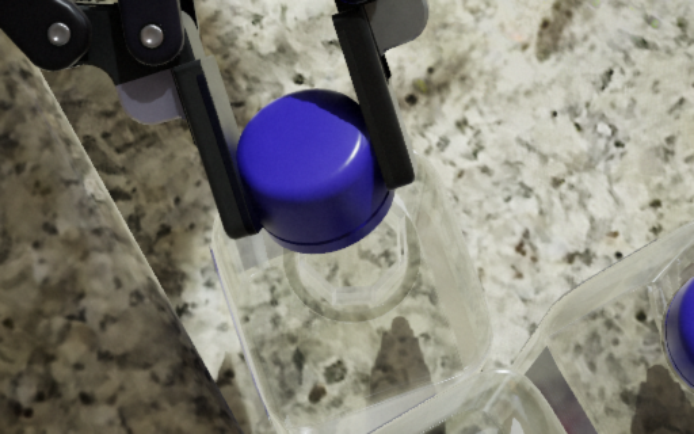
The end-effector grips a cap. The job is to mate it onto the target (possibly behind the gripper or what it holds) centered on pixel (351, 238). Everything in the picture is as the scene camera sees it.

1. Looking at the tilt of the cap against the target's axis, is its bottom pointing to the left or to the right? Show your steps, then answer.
Bottom at (326, 194)
20 mm back along its center line: (300, 138)
If it were straight, that would be at (325, 173)
The difference has a component of 25.7 px to the left
At about 4.88 px/mm, that's 25.7 / 4.88 = 5.3 mm
Its back end leans asin(5.3 / 20) = 15° that way, so its bottom points to the right
Answer: Right

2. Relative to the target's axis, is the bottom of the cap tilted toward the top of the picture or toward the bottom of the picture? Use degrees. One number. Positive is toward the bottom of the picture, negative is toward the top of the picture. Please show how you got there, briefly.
Bottom at (326, 194)
20 mm back along its center line: (300, 138)
If it were straight, that would be at (325, 173)
The difference has a component of 37.2 px toward the top of the picture
At about 4.74 px/mm, that's 37.2 / 4.74 = 7.8 mm
Its back end leans asin(7.8 / 20) = 23° that way, so its bottom points toward the bottom of the picture
Answer: 23

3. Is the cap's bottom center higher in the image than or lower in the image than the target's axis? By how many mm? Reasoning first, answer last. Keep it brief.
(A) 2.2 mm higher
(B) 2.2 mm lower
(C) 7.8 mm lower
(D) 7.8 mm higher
Bottom at (326, 194), target at (351, 238)
Gap along the axis ≈ 9.4 mm
Pushed straight on, it lands at (327, 204)
Its miss has a component of 34.6 px toward the top of the picture
Scale that way ≈ 4.46 px/mm
Offset = 34.6 / 4.46 = 7.8 mm
Answer: D
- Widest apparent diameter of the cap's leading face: 143 px
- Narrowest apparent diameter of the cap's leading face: 110 px
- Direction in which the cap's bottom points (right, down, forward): [0.26, 0.57, 0.78]
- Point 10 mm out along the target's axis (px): (351, 229)
